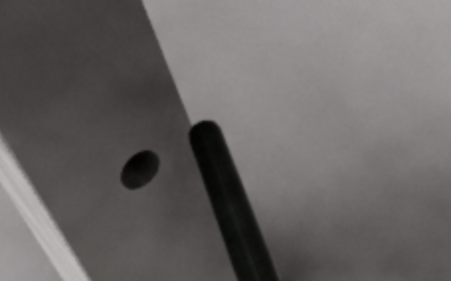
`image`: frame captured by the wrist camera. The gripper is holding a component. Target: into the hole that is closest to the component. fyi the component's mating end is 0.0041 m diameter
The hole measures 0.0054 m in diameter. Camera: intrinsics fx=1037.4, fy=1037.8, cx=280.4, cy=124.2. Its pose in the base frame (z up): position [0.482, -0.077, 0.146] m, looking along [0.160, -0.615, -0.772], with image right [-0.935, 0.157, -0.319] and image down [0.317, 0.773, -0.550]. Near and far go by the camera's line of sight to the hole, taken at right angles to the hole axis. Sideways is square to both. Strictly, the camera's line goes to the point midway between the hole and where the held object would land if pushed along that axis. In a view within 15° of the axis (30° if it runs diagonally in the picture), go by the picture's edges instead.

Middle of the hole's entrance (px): [140, 170]
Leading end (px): [202, 128]
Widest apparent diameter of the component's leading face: 34 px
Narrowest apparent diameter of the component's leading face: 23 px
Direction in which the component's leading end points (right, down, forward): [-0.30, -0.67, 0.68]
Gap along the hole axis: 4.1 mm
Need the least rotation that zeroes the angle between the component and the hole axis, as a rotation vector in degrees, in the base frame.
[-3, -2, 22]
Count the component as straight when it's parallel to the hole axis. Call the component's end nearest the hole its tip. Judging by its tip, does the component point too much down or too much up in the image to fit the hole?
up
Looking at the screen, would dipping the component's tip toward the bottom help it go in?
Yes
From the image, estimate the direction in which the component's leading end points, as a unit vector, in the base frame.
[0.18, -0.98, -0.06]
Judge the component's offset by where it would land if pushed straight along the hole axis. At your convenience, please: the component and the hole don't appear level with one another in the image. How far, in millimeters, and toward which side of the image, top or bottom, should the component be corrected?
Toward the bottom, 8.4 mm
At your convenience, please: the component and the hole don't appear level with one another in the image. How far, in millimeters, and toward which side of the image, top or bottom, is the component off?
Toward the top, 8.4 mm
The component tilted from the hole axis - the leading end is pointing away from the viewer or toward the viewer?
Away
